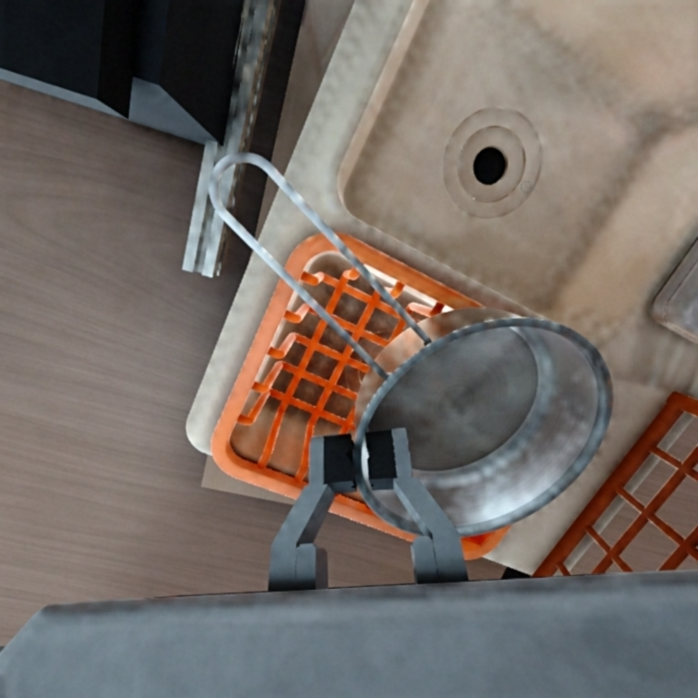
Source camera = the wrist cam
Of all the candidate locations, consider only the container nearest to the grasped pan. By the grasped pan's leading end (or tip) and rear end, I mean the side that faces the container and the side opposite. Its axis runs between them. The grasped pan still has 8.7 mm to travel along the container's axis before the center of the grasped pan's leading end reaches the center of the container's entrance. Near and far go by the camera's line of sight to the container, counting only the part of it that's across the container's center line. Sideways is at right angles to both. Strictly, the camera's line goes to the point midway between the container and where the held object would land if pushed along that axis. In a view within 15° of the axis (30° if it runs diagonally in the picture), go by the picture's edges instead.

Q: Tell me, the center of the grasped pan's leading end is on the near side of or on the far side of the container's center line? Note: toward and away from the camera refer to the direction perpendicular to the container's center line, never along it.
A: near side
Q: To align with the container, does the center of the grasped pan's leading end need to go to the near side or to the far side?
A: far side
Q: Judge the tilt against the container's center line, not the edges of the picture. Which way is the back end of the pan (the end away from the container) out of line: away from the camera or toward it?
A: Away from the camera
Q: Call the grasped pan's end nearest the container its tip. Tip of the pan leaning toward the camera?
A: Yes
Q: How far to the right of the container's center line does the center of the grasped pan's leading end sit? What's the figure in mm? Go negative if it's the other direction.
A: +21
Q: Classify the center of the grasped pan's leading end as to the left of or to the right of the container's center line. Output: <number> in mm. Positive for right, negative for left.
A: +21
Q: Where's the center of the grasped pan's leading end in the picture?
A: (453, 401)
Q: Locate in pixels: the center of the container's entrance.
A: (410, 421)
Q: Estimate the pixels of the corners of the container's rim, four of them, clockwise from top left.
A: (315, 238), (602, 383), (479, 556), (217, 460)
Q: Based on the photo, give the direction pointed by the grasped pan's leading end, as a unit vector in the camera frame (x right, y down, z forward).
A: [-0.15, -0.42, 0.90]
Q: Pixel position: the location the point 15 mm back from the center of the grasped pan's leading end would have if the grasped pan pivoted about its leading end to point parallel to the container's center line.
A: (466, 417)
